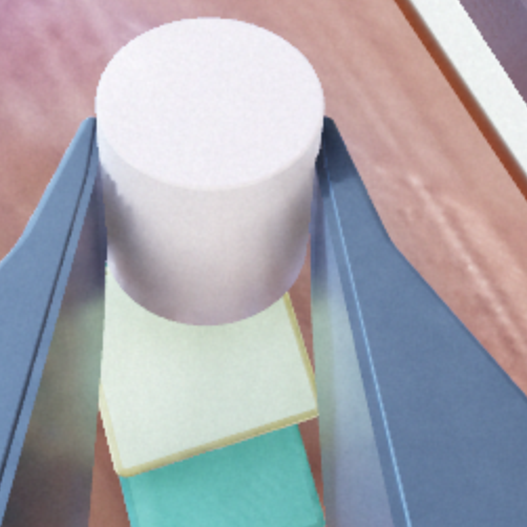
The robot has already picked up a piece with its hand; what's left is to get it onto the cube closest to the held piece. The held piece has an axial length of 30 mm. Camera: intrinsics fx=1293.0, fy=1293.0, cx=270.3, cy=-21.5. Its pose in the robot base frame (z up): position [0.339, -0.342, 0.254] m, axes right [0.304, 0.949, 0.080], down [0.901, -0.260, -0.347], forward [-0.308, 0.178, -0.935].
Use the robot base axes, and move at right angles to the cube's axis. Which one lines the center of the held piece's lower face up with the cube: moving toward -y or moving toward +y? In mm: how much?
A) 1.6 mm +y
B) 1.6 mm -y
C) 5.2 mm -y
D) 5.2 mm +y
C
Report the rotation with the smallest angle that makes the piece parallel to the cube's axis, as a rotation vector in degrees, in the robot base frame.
[7, 26, 0]
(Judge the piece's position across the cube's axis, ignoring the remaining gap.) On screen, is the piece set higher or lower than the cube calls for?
higher
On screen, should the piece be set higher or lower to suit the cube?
lower
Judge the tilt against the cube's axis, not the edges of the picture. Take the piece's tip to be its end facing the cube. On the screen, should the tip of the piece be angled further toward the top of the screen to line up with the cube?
Yes
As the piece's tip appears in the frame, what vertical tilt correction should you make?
Tip tilted up
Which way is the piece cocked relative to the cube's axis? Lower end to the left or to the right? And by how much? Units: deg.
1° right
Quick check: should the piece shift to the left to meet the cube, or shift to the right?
It should shift to the left.
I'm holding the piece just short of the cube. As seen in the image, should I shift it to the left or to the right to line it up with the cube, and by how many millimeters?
To the left, 1.0 mm
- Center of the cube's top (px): (194, 345)
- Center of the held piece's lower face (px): (205, 238)
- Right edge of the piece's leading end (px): (306, 238)
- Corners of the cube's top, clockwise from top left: (64, 279), (265, 217), (327, 413), (117, 484)
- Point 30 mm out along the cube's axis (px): (200, 325)
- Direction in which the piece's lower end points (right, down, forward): [-0.06, 0.73, 0.68]
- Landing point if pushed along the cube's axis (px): (203, 249)
